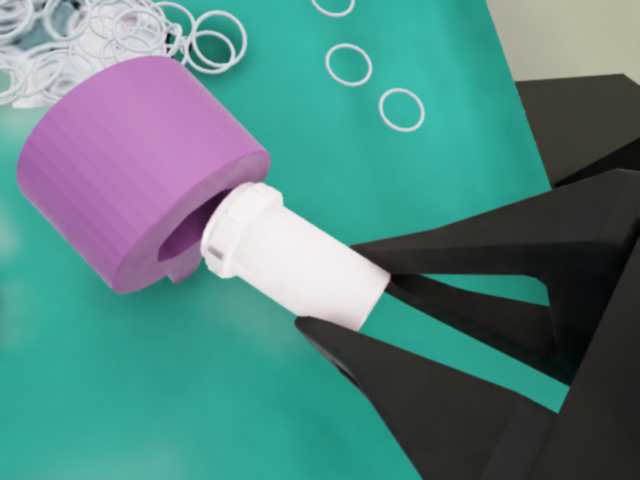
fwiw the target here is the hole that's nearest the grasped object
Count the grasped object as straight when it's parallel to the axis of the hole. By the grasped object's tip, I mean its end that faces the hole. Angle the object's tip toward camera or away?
toward

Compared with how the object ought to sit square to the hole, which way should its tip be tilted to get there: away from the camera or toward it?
Toward it

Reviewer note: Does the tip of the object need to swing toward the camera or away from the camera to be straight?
The tip needs to swing 8° toward the camera.

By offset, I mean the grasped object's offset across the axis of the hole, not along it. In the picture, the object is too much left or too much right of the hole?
Too much right

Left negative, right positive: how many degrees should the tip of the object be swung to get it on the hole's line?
12°

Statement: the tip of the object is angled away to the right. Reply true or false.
false
